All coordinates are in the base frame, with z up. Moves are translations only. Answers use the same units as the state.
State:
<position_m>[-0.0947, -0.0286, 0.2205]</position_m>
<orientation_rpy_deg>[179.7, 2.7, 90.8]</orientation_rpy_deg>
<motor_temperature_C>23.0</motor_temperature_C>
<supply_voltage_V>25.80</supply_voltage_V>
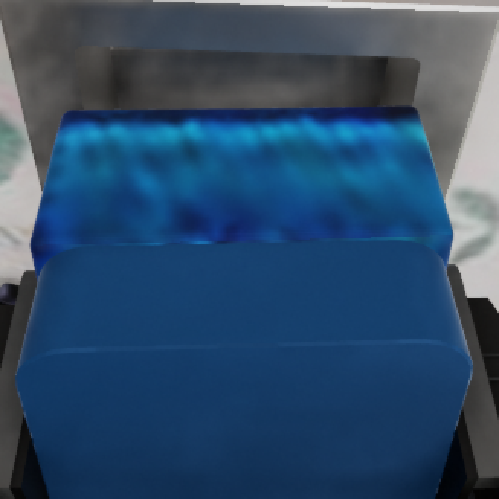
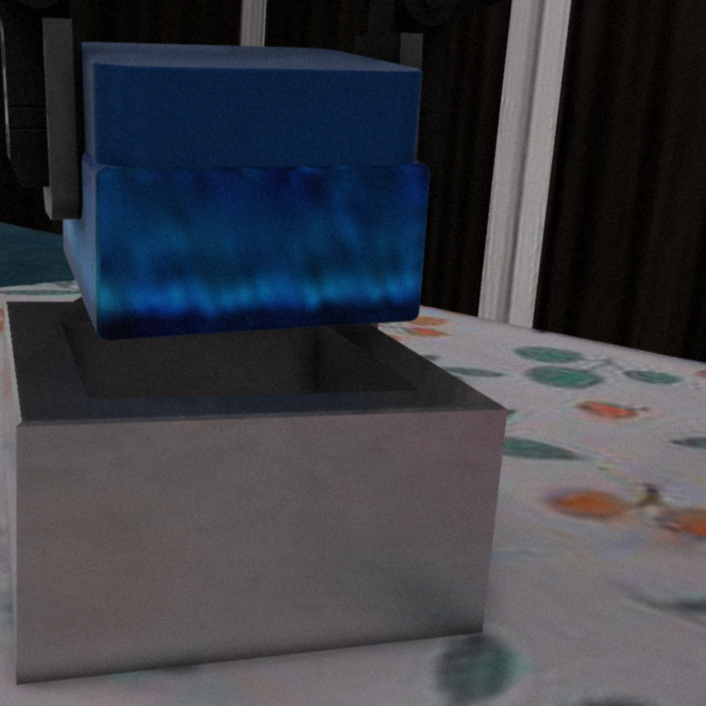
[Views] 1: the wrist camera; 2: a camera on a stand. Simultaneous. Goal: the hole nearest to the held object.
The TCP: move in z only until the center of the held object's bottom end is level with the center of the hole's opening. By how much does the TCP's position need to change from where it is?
[0.0000, 0.0000, -0.0147]

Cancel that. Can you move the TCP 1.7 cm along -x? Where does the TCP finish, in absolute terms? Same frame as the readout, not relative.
[-0.1117, -0.0286, 0.2205]
